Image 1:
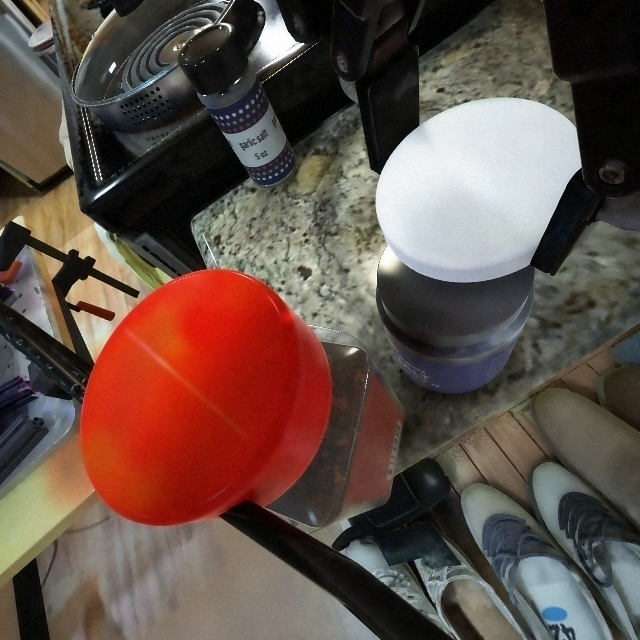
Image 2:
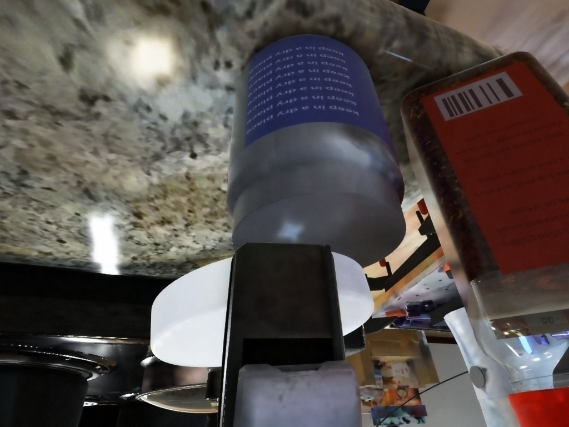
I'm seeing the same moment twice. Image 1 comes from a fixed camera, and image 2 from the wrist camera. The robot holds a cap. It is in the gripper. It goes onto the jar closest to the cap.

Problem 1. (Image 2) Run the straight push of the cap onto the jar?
No. Swing the cap's back end 9° left, pivoting on its leading end. Shift the cap 19.0 mm right and 3.0 mm to the near side. Then slide it straight on.
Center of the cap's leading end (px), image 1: [470, 198]
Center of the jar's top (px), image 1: [449, 267]
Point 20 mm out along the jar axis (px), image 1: [449, 236]
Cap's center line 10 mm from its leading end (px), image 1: [470, 181]
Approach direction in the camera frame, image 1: [0.33, 0.41, 0.85]
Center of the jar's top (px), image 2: [318, 244]
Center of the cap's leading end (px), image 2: [263, 300]
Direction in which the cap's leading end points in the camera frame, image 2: [-0.19, -0.79, 0.58]
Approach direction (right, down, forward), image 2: [-0.04, -0.83, 0.56]
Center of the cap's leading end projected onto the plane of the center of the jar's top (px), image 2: [263, 251]
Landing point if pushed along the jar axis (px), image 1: [468, 229]
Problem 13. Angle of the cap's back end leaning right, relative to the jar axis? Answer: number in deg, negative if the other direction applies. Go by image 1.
-3
